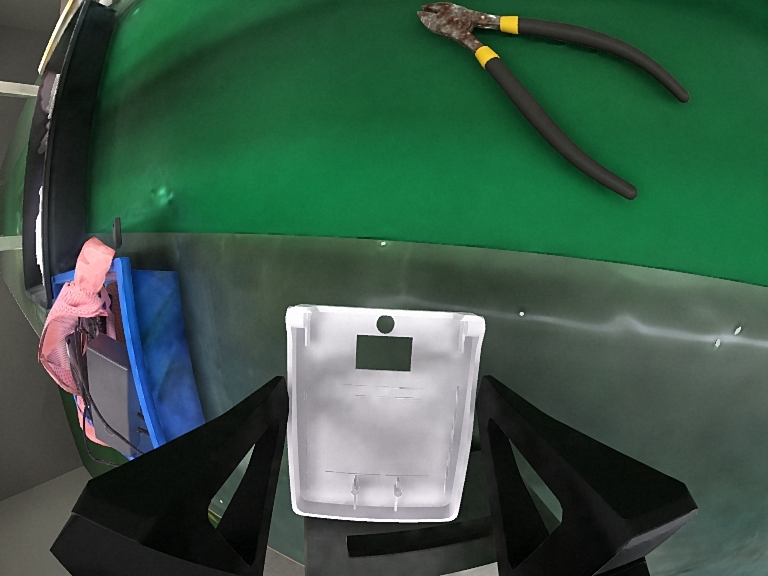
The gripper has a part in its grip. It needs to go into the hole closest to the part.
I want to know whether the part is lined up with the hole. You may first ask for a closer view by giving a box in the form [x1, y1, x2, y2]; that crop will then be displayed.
[210, 166, 620, 576]
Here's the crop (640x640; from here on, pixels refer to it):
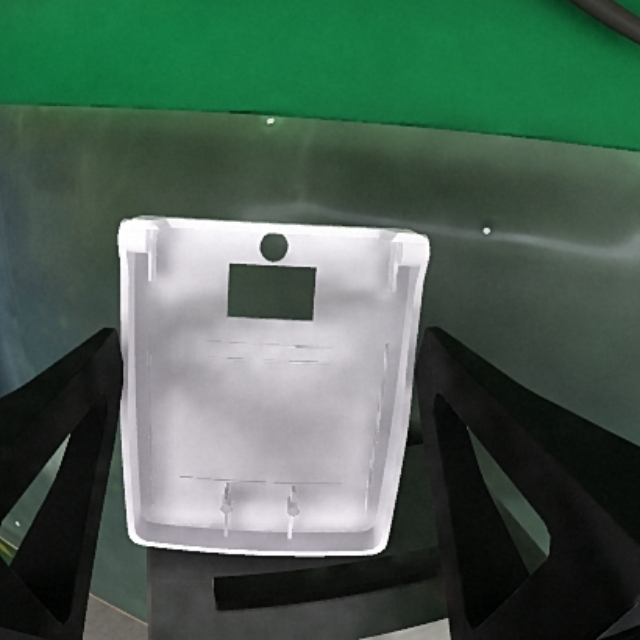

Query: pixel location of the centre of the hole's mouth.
x=347, y=579

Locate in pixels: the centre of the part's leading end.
x=257, y=544

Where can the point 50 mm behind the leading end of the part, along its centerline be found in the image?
x=266, y=382

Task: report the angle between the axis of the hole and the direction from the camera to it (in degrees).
40°

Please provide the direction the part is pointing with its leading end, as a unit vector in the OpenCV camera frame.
[-0.05, 1.00, 0.06]

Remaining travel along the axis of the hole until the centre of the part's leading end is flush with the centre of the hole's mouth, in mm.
5.0 mm

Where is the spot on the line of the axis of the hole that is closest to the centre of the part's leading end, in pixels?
x=350, y=567

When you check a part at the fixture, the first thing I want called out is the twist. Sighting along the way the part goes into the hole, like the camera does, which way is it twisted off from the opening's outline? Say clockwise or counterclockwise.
clockwise

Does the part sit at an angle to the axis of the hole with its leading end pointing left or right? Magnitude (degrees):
right, 1°

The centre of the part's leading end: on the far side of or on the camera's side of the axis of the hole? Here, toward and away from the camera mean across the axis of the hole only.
far side

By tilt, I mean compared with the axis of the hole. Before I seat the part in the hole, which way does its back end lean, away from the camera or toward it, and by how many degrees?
Away from the camera, by 6 degrees.

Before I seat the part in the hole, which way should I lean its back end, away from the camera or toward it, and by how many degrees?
Toward the camera, by 6 degrees.
